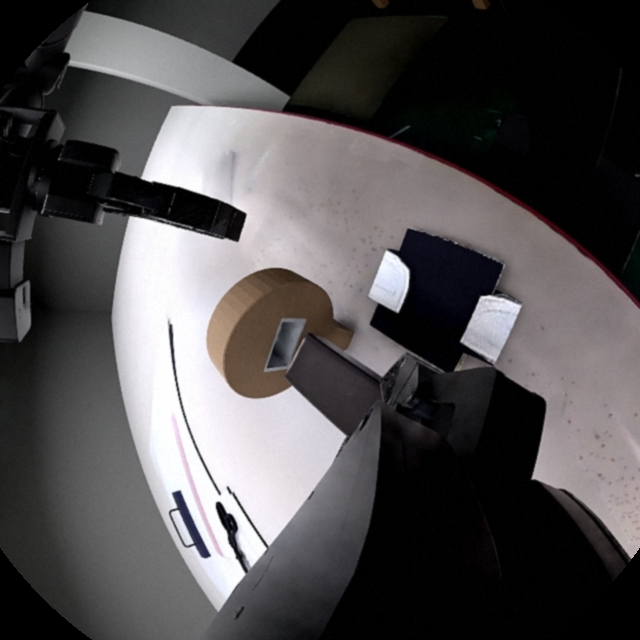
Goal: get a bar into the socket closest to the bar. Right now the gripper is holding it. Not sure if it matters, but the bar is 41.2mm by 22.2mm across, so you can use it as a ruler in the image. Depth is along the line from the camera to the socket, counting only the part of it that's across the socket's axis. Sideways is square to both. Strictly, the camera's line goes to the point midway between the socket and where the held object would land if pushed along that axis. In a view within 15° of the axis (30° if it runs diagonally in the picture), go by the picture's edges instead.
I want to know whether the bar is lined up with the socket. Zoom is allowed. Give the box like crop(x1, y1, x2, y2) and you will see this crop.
crop(230, 270, 390, 430)
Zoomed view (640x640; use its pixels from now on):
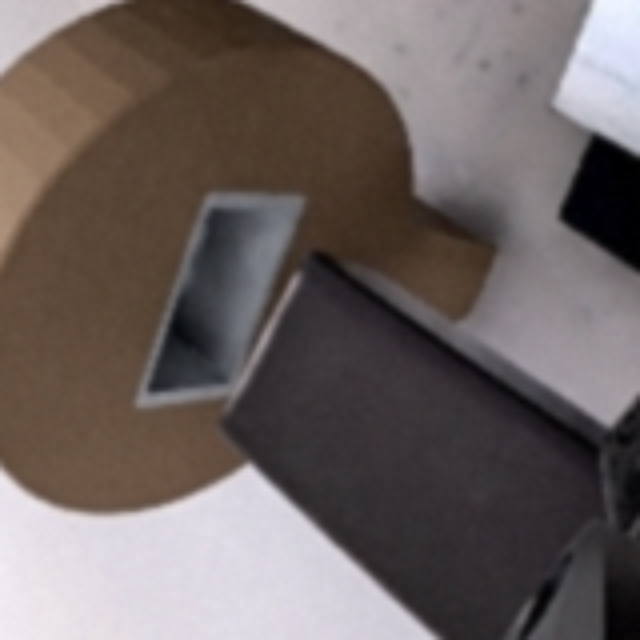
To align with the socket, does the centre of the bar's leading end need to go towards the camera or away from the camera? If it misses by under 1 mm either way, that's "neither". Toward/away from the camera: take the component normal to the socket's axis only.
towards
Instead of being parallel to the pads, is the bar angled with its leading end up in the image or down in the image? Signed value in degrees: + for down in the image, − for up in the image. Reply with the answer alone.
0
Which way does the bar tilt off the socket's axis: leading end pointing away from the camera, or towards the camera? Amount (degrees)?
away, 7°
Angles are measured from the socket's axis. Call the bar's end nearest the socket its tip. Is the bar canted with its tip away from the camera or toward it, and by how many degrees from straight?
Tip away from the camera, 7°
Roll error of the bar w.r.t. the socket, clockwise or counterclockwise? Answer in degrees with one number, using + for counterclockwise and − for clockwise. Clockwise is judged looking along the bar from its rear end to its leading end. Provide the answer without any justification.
-13
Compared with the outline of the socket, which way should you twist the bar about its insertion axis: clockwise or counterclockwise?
Twist it counterclockwise.
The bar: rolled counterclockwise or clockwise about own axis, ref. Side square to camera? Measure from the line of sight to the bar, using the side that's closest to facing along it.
counterclockwise
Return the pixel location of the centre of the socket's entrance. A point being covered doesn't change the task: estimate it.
[219, 302]
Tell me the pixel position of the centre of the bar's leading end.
[296, 348]
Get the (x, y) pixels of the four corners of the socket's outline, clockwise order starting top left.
[209, 208], [295, 210], [229, 383], [144, 394]
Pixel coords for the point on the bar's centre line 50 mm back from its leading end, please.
[467, 486]
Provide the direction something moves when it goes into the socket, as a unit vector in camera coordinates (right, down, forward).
[-0.67, -0.45, 0.59]
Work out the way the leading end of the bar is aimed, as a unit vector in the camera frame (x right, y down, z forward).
[-0.62, -0.39, 0.68]
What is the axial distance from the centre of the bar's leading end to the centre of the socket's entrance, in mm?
16 mm
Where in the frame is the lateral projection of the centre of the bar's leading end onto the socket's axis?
[268, 344]
